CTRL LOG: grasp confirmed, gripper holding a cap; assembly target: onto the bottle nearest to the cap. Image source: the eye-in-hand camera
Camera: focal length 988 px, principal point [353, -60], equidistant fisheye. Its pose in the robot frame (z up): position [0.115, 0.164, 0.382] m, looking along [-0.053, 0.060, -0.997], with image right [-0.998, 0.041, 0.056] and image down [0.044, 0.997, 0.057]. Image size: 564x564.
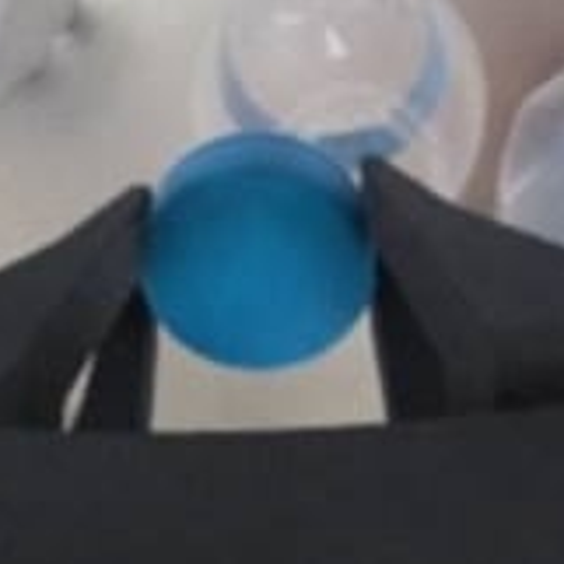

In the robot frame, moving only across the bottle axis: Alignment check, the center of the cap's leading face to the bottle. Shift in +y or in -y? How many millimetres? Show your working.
Move right ≈ 15.1 mm, along [-1.00, 0.02, 0.00]
Move away from the camera ≈ -3.3 mm, along [0.02, 1.00, 0.00]
y: 15.1 × 0.02 + -3.3 × 1.0 = -3.0 mm
Final answer: -y, 3.0 mm

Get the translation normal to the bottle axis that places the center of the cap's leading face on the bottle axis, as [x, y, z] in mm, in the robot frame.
[-15.2, -3.0, 0.0]

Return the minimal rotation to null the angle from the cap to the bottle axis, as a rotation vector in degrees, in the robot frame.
[6, 0, 0]

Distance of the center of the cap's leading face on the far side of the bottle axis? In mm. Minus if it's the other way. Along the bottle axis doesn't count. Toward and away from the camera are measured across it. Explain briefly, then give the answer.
Leading end at [259, 232], bottle at [359, 200]
Gap along the axis ≈ 3.7 mm
Pushed straight on, it lands at [259, 224]
Its miss has a component of 20.3 px away from the camera
Scale that way ≈ 6.2 px/mm
Offset = 20.3 / 6.2 = 3.3 mm
Final answer: 3.3

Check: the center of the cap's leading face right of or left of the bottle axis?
left

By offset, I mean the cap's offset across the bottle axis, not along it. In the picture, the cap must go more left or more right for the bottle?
More right

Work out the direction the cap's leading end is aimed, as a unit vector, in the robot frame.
[0.00, -0.10, -0.99]

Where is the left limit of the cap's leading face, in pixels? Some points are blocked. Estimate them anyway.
[149, 234]

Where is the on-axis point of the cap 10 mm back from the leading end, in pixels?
[257, 263]

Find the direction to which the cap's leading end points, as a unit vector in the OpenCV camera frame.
[-0.06, -0.16, 0.99]

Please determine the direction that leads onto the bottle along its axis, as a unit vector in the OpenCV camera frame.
[-0.06, -0.06, 1.00]

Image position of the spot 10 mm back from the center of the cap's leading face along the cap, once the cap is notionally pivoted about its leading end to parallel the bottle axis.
[256, 257]
